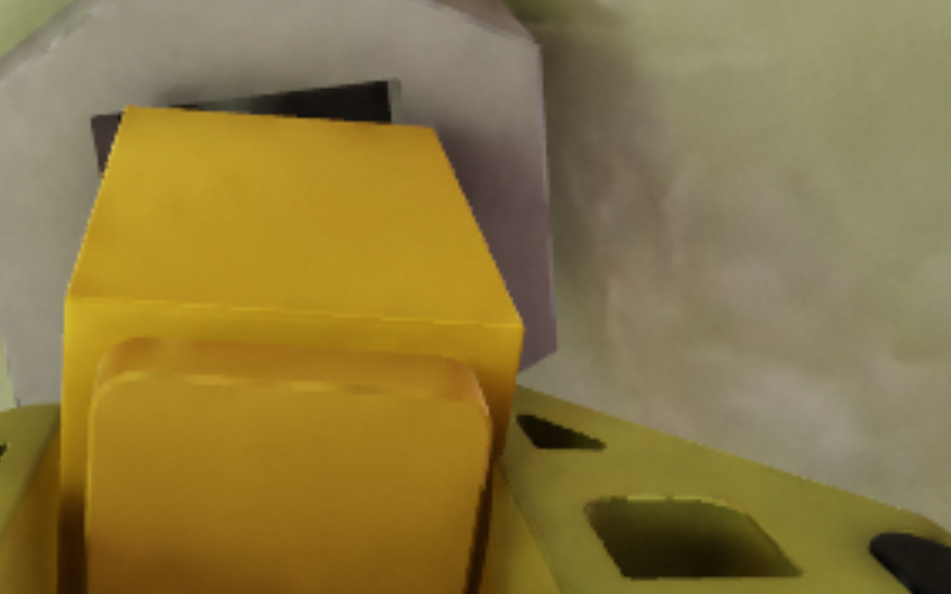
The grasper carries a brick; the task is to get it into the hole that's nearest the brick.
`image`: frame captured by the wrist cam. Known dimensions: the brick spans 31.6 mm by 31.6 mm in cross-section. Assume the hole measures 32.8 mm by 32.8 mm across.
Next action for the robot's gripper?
Twist the brick 12 degrees counterclockwise, as seen from its rear end. Then guide it straight in.
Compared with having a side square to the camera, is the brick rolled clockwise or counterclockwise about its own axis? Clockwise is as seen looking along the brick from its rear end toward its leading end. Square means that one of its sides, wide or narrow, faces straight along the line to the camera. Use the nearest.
clockwise
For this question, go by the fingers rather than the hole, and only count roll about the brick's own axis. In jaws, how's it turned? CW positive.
+7°
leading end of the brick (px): (267, 255)
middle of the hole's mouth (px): (264, 239)
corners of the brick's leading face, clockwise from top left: (124, 104), (434, 126), (398, 393), (113, 375)
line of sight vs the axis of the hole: 26 degrees
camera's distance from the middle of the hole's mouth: 12.0 cm
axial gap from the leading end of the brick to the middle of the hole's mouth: 3 mm
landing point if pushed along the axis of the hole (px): (267, 242)
